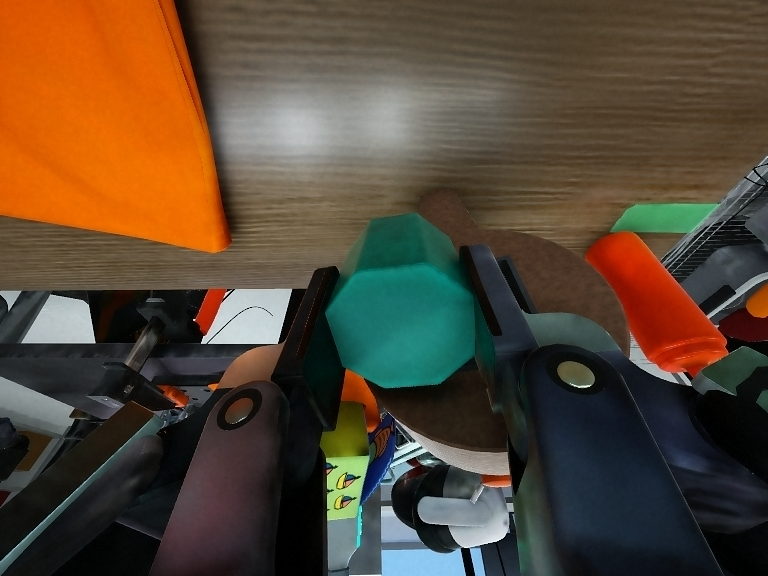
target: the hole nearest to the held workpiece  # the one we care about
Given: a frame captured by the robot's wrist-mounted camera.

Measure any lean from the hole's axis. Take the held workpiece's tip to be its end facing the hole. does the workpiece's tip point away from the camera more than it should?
no

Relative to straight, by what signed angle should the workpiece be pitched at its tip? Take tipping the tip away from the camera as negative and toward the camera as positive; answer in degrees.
-18.2°

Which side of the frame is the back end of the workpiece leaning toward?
Right

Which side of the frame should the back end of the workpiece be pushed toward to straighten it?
Left

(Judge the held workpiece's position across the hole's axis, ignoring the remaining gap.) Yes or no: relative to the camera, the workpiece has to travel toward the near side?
No

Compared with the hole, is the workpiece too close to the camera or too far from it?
Too close

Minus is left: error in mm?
-24 mm

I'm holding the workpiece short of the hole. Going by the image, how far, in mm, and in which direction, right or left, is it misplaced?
24 mm, left

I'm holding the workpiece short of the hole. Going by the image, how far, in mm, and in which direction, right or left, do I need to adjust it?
24 mm, right
